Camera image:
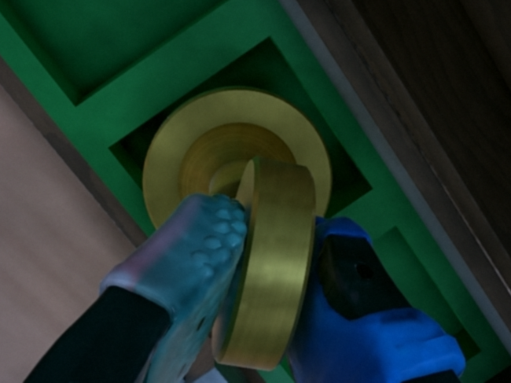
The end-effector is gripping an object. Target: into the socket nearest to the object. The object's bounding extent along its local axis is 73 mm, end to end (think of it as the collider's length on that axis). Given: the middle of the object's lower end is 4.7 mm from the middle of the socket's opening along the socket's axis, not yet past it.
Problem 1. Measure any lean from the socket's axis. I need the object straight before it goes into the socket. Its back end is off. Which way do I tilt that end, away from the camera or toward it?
Away from the camera.

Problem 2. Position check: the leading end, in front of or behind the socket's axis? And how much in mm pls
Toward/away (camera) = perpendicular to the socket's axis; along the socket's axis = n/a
0.0 mm

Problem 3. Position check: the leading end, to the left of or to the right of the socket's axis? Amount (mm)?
left, 2.0 mm

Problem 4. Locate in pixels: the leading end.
[237, 177]

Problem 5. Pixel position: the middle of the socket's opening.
[245, 169]

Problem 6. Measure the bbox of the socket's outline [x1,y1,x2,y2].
[106, 33, 374, 292]

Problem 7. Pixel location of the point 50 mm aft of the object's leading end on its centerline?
[255, 242]

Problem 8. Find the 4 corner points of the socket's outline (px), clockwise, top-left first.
[106, 147], [270, 33], [374, 188], [221, 292]

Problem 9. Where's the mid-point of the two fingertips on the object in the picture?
[265, 218]

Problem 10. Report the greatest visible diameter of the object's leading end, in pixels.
183 px

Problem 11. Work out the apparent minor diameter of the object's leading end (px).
178 px

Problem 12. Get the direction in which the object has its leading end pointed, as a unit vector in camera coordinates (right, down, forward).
[-0.13, -0.17, 0.98]

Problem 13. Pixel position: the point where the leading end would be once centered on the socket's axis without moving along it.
[246, 175]

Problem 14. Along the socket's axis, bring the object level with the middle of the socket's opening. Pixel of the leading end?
[236, 171]
